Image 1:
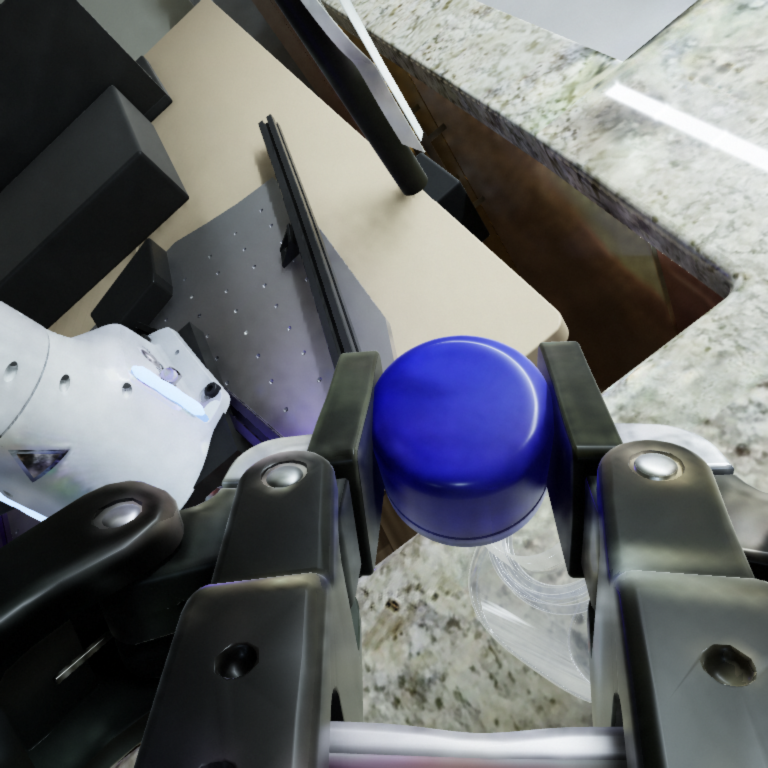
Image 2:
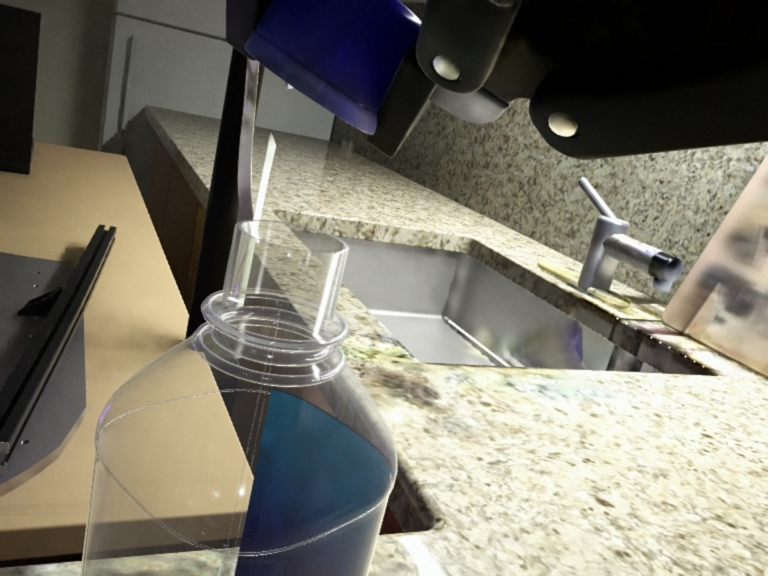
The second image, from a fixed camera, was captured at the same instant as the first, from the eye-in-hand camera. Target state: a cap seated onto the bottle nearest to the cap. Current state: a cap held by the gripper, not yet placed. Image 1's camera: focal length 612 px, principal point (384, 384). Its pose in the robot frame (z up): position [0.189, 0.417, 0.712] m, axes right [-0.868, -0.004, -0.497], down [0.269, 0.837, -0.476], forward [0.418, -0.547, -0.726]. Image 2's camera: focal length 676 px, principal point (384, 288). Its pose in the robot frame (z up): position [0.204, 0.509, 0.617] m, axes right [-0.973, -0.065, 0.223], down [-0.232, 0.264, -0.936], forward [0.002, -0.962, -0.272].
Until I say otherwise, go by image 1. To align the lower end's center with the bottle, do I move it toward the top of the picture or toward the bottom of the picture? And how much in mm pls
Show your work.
Lower end at (464, 467), bottle at (525, 508)
Gap along the axis ≈ 30.6 mm
Pushed straight on, it lands at (519, 519)
Its miss has a component of 9.9 px toward the bottom of the picture
Scale that way ≈ 4.28 px/mm
Offset = 9.9 / 4.28 = 2.3 mm
So: up, 2.3 mm

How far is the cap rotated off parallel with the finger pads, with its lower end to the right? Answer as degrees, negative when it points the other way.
+1

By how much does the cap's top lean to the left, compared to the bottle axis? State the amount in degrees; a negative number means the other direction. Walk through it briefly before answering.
Lower end at (464, 467)
20 mm back along its center line: (459, 412)
If it were straight, that would be at (415, 421)
The difference has a component of 41.4 px to the right
At about 5.77 px/mm, that's 41.4 / 5.77 = 7.2 mm
Its top leans asin(7.2 / 20) = 21° that way, so its lower end points to the left
So: -21

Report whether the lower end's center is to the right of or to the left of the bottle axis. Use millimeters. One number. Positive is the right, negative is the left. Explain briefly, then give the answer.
Lower end at (464, 467), bottle at (525, 508)
Gap along the axis ≈ 30.6 mm
Pushed straight on, it lands at (519, 519)
Its miss has a component of 7.6 px to the left
Scale that way ≈ 4.36 px/mm
Offset = 7.6 / 4.36 = 1.7 mm
So: -1.7

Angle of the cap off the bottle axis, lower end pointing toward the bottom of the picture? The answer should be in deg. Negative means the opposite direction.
+1
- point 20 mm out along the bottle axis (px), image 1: (492, 475)
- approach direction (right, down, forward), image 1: [0.50, 0.48, 0.73]
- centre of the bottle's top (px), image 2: (292, 236)
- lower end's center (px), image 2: (310, 92)
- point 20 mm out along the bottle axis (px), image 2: (310, 145)
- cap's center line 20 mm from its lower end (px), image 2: (364, 4)
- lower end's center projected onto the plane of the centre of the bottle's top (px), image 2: (282, 236)

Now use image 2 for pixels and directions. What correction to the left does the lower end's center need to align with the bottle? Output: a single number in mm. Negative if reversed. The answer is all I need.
-2.1
